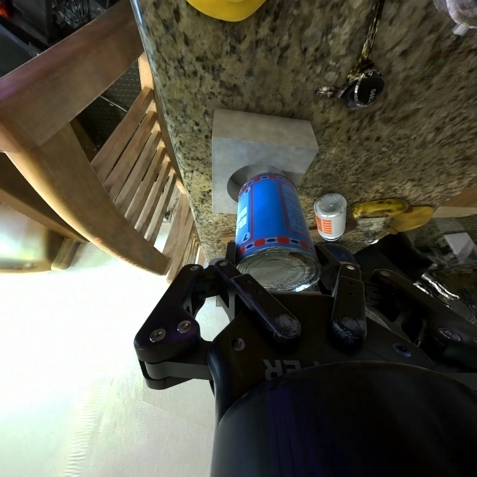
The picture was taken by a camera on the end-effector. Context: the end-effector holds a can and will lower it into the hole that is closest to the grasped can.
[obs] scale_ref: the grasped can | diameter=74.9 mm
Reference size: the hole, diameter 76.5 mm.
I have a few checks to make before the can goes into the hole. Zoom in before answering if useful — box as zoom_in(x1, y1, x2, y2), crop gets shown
zoom_in(140, 90, 360, 310)
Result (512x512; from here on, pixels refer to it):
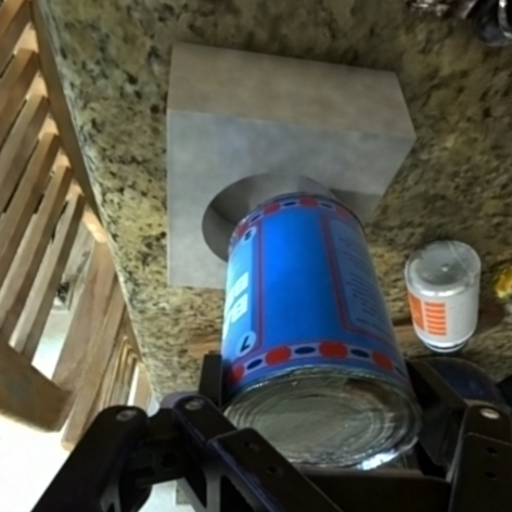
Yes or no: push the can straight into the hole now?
No. Swing the can's back end 16 deg further from the camera, pivoting on its leading end. Move the can 12.7 mm to the left and 7.0 mm nearer to the camera. Then slide it straight in.
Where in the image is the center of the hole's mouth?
(270, 229)
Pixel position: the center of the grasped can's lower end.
(296, 256)
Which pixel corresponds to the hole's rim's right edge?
(340, 219)
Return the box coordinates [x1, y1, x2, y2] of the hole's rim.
[201, 172, 340, 271]
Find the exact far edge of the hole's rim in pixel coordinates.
(275, 270)
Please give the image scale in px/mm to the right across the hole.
1.8
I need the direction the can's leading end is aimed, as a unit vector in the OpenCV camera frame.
[0.05, -0.74, 0.67]
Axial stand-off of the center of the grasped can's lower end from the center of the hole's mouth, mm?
15.5 mm
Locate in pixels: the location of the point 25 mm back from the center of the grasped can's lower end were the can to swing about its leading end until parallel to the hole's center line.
(299, 294)
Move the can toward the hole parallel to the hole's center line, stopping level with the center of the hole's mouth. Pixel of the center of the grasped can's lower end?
(293, 234)
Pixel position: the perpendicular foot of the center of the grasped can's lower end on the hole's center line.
(271, 250)
